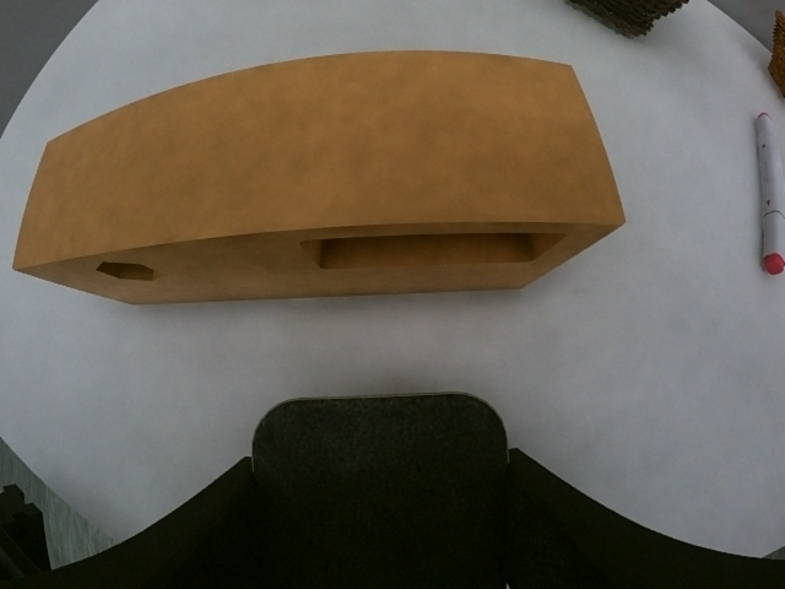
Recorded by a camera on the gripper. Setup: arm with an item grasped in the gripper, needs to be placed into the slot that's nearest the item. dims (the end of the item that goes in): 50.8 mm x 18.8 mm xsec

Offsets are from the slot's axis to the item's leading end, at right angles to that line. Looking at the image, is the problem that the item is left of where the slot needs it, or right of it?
It's left of it.
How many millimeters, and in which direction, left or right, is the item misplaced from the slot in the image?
13.6 mm, left
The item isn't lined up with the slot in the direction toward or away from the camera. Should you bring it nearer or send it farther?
Nearer
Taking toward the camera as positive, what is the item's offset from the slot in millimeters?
-4.2 mm
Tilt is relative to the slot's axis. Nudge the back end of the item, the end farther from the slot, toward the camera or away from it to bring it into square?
Away from it
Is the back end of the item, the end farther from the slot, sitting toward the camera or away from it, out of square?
Toward the camera
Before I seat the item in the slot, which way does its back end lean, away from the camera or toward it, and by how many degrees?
Toward the camera, by 4 degrees.
